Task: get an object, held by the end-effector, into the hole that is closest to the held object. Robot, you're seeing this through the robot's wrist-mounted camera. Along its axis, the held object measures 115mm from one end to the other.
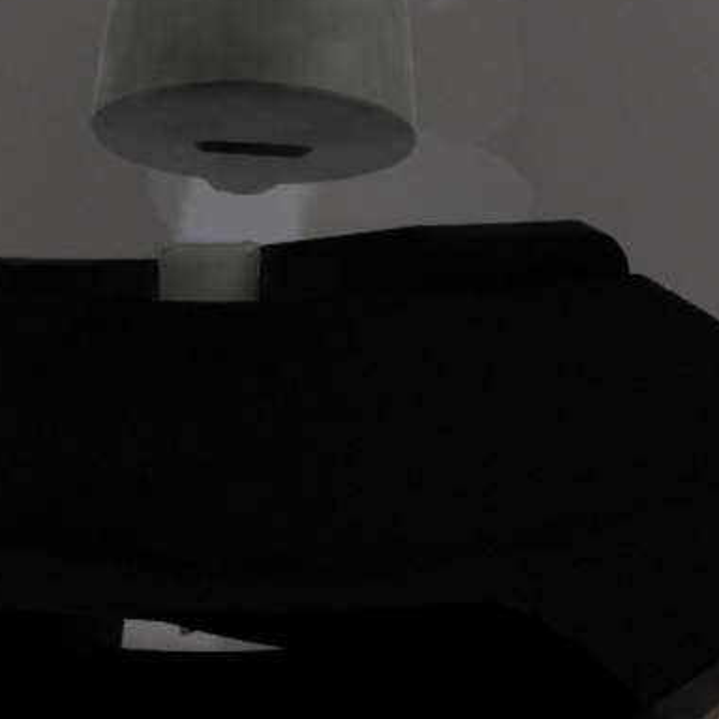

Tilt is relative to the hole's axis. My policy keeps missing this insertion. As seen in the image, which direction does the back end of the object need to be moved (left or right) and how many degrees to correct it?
Left, 3 degrees
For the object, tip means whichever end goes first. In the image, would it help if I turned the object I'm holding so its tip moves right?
Yes
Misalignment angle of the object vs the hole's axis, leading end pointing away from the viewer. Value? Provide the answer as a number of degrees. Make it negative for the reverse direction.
-11
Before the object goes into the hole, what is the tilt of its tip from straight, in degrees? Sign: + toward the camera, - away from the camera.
+11°
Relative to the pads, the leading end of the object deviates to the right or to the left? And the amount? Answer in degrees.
0°
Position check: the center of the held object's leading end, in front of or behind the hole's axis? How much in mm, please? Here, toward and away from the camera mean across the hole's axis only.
In front, 0.1 mm
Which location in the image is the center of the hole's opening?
(252, 148)
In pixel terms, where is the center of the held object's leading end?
(207, 240)
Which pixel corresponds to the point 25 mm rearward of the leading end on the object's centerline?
(208, 355)
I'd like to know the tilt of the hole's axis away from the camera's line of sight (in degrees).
74°
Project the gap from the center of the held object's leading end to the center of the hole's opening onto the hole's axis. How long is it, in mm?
20.4 mm
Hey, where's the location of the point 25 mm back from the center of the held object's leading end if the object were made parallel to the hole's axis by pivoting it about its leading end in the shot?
(200, 359)
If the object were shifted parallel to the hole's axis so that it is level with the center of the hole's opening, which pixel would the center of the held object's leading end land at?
(213, 146)
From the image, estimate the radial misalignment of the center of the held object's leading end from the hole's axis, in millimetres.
8.6 mm
